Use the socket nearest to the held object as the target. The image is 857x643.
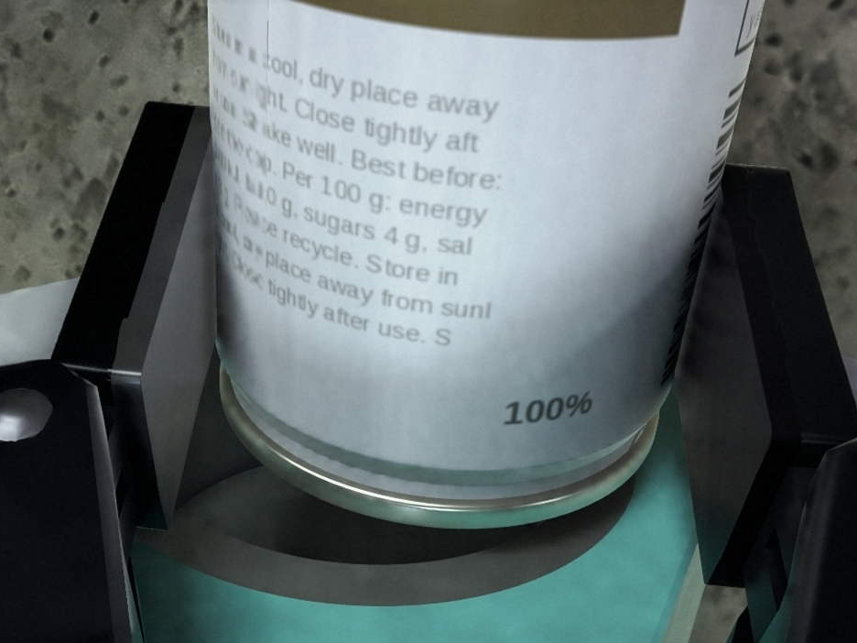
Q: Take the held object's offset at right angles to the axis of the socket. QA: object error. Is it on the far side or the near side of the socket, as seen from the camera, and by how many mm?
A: Near side, 1 mm
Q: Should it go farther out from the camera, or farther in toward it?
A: Farther out from the camera, 1 mm.
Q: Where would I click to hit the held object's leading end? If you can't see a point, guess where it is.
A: (438, 387)
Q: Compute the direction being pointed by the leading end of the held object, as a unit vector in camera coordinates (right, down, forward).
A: [-0.07, 0.85, 0.52]
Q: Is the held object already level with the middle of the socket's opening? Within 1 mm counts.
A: no
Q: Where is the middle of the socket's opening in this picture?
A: (363, 421)
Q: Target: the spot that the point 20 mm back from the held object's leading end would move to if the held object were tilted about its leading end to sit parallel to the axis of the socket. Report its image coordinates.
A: (455, 230)
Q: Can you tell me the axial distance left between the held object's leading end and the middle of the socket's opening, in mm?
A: 6 mm
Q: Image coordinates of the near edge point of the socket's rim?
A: (342, 563)
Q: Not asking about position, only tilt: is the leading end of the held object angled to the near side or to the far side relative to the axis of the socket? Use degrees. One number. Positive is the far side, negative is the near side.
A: 3.6
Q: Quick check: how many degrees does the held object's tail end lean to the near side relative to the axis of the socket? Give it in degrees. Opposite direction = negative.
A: 3.6
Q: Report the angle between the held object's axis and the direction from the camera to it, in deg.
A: 56.8°
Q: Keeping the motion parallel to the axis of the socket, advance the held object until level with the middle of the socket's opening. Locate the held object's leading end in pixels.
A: (433, 432)
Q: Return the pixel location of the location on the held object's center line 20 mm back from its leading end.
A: (455, 235)
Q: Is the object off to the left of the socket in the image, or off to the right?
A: It's off to the right.
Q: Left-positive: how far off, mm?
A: -9 mm
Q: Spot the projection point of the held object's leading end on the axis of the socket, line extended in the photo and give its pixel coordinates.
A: (366, 377)
